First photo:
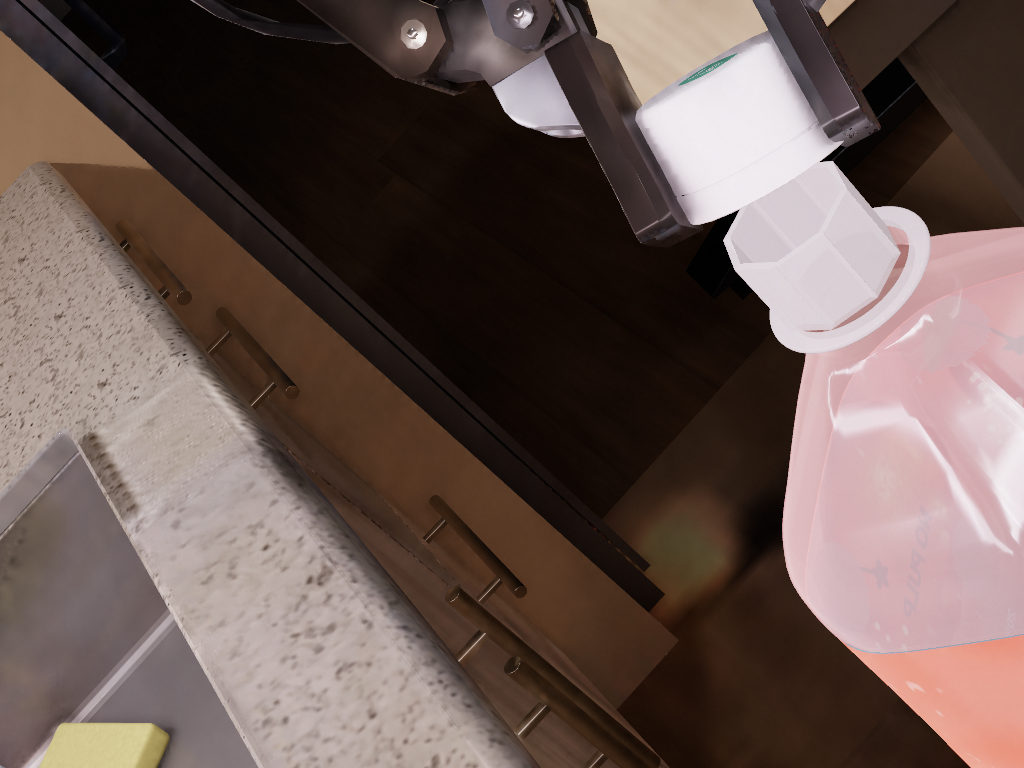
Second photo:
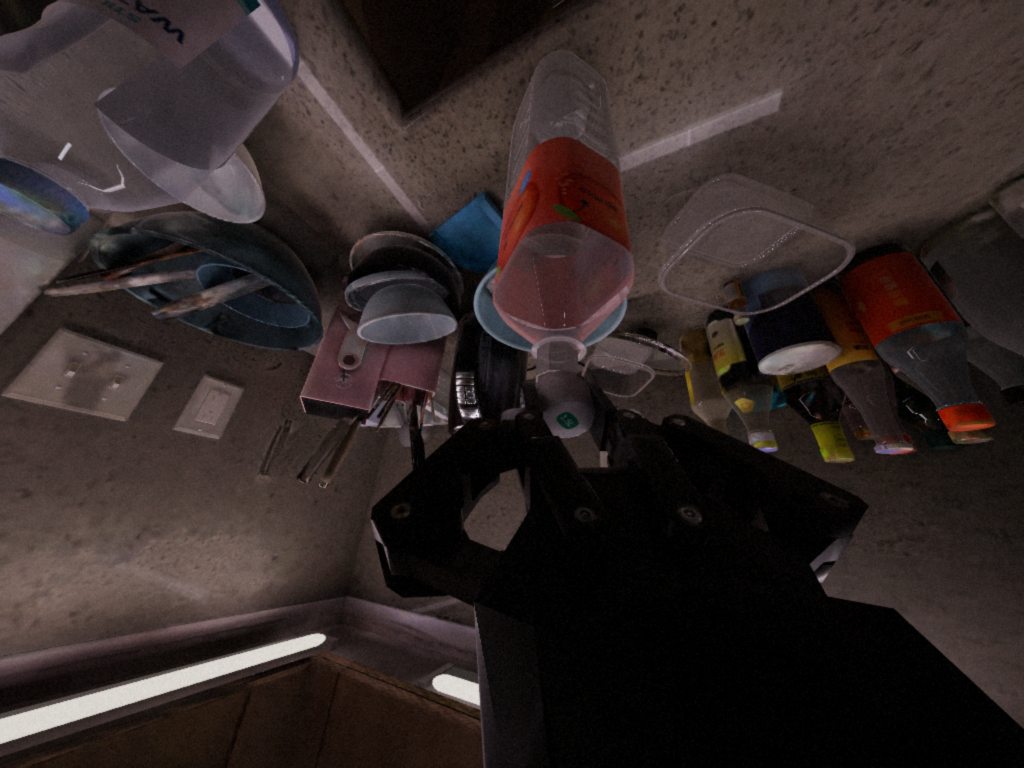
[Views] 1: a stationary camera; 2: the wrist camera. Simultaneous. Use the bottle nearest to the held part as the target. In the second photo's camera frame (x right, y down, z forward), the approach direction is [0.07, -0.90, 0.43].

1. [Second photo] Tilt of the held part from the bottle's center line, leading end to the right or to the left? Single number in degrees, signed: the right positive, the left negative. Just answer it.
-9.0
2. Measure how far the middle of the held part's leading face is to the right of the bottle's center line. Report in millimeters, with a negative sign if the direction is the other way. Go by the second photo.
2.4
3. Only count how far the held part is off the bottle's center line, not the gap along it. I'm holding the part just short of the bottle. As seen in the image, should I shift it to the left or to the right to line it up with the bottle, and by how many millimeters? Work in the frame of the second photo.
To the left, 2.4 mm
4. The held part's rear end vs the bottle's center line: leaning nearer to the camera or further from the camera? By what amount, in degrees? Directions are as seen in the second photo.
22.7° nearer
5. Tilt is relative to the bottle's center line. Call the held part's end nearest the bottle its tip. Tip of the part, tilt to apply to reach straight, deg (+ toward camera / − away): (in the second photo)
22.7°
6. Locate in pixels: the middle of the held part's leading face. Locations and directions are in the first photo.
(769, 178)
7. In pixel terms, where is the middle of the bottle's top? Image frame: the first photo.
(783, 215)
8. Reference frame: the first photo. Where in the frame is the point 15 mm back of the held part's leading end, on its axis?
(726, 103)
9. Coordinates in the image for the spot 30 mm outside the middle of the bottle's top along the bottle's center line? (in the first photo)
(684, 102)
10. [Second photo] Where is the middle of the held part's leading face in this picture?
(560, 391)
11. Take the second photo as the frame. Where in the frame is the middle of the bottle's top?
(556, 380)
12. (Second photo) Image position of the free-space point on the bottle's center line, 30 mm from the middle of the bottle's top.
(556, 430)
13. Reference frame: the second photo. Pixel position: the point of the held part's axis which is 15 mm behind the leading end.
(565, 410)
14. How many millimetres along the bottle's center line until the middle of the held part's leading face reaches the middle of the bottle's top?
7.4 mm
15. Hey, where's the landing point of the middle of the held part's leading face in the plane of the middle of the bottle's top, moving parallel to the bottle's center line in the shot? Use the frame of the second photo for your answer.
(560, 379)
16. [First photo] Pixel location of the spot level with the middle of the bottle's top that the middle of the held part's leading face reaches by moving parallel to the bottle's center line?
(793, 205)
